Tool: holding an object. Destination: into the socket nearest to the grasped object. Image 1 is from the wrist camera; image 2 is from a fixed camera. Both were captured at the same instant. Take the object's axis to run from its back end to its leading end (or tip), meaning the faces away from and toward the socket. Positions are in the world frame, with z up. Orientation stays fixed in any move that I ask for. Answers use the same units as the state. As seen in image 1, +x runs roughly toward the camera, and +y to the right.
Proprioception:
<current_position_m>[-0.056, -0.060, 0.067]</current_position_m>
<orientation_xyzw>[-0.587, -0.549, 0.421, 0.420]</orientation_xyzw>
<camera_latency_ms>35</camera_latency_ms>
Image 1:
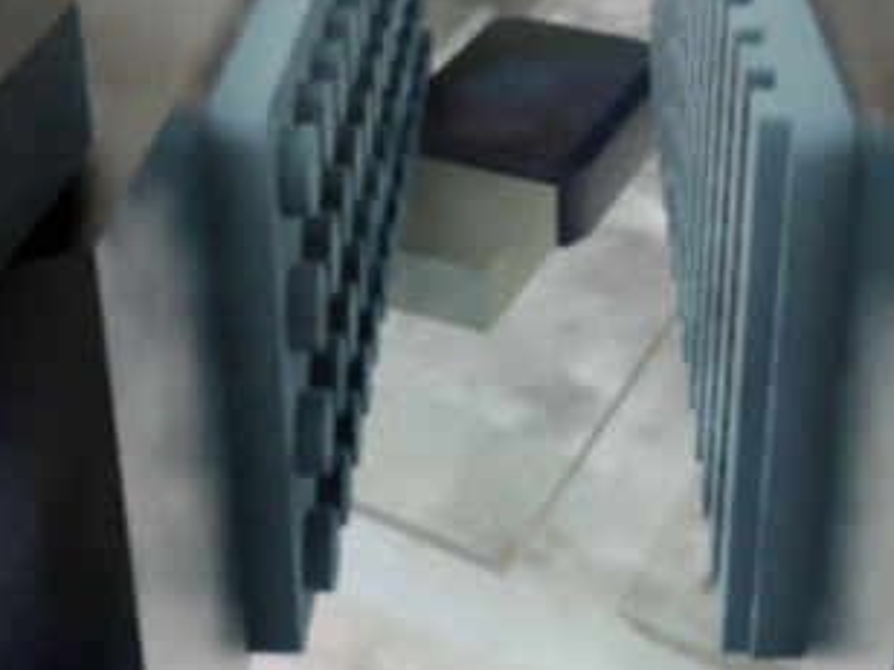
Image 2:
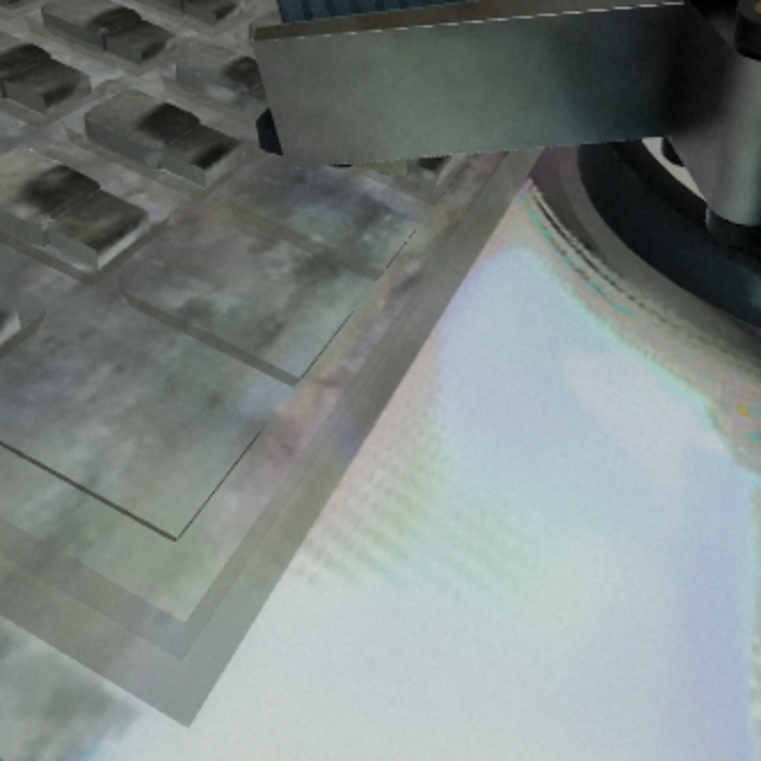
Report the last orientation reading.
[-0.587, -0.549, 0.421, 0.420]

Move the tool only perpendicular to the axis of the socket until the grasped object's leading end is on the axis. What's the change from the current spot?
[-0.002, 0.000, 0.000]
